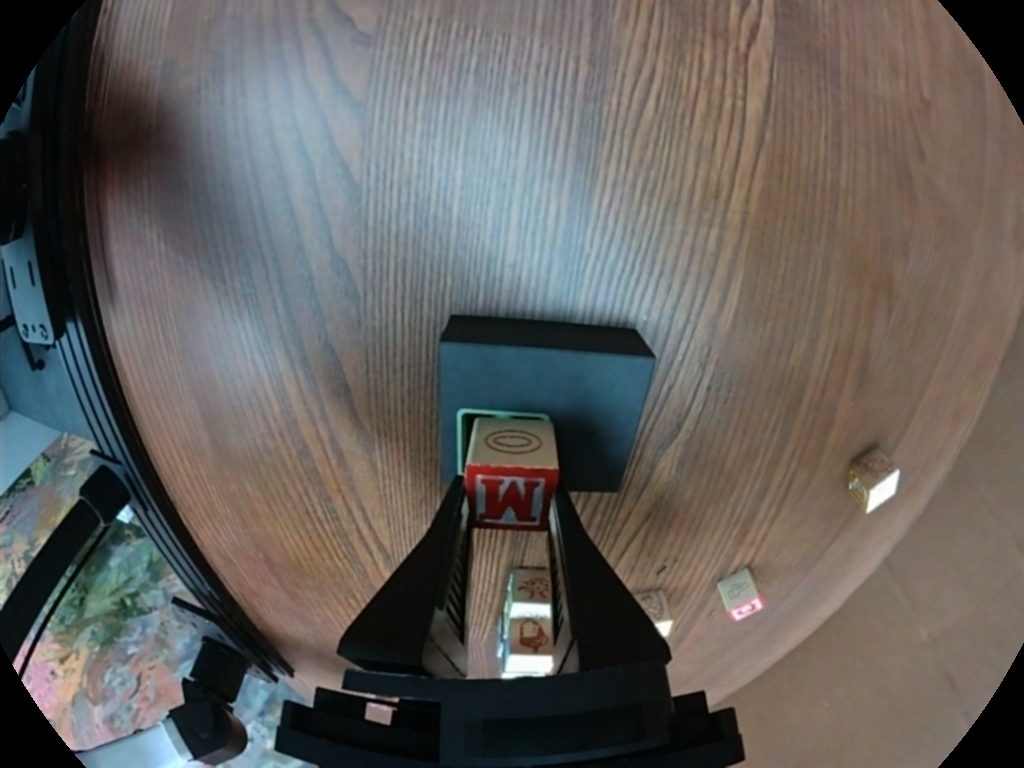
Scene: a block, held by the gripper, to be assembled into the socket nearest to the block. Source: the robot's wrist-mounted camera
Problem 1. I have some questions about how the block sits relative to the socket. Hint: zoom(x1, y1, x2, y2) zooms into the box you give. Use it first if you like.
zoom(410, 370, 600, 560)
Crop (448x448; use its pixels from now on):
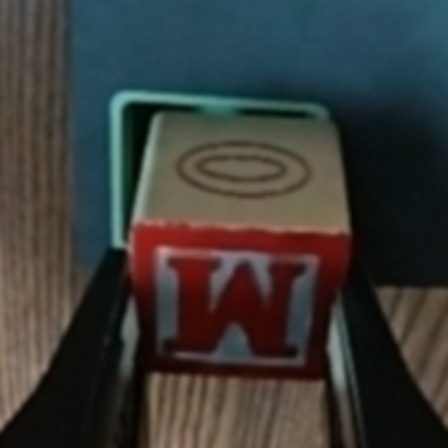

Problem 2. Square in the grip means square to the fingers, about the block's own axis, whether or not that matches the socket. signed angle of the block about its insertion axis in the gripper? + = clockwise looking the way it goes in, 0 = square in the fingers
+4°

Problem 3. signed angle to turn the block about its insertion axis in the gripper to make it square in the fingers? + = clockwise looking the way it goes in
-4°

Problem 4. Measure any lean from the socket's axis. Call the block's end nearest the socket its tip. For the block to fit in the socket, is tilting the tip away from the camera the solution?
No

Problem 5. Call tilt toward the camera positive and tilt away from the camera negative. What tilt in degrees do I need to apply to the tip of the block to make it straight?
+3°

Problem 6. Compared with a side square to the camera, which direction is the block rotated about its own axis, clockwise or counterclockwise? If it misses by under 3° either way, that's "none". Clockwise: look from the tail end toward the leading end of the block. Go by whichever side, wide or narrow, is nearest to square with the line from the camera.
none

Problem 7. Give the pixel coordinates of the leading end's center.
[241, 188]

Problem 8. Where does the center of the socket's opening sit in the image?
[215, 184]

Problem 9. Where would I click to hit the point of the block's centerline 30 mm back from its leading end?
[236, 310]

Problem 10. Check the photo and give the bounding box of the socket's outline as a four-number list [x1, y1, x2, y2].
[120, 99, 320, 258]

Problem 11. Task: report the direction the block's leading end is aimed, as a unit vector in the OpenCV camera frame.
[0.03, -0.44, 0.90]

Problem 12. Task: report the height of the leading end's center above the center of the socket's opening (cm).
0.12 cm

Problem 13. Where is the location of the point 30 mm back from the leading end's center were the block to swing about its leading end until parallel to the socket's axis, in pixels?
[239, 317]

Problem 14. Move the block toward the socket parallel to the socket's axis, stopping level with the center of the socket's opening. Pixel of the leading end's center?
[241, 184]
